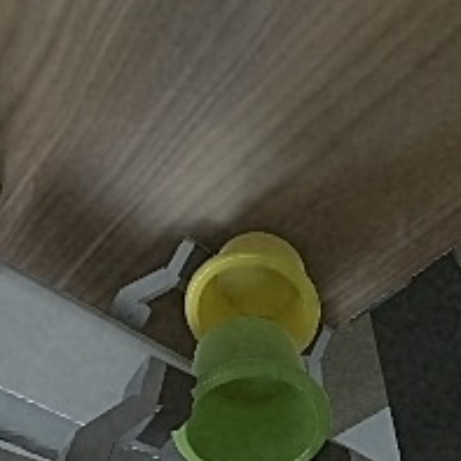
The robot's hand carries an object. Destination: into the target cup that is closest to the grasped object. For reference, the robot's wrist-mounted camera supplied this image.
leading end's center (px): [247, 361]
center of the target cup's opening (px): [251, 316]
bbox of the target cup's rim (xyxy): [197, 264, 306, 360]
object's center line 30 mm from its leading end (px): [251, 414]
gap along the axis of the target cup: 21.2 mm
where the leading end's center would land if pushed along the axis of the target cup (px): [252, 331]
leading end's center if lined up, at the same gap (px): [246, 345]
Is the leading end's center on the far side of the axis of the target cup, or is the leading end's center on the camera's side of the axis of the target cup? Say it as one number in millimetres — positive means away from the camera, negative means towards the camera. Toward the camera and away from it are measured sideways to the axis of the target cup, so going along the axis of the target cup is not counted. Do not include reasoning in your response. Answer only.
7.1
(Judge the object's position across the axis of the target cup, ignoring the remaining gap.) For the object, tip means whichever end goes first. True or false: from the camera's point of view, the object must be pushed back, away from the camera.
False
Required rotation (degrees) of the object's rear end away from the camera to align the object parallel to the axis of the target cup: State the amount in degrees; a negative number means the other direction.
2.5
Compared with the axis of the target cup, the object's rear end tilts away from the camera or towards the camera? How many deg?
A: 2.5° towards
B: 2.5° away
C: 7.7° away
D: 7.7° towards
A
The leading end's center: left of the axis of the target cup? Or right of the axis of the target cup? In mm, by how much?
right, 1.3 mm
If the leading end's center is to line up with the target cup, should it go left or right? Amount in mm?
left, 1.3 mm
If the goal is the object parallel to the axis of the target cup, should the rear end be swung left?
yes
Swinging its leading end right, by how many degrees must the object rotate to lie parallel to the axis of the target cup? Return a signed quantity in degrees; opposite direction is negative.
8.7
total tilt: 9.1°
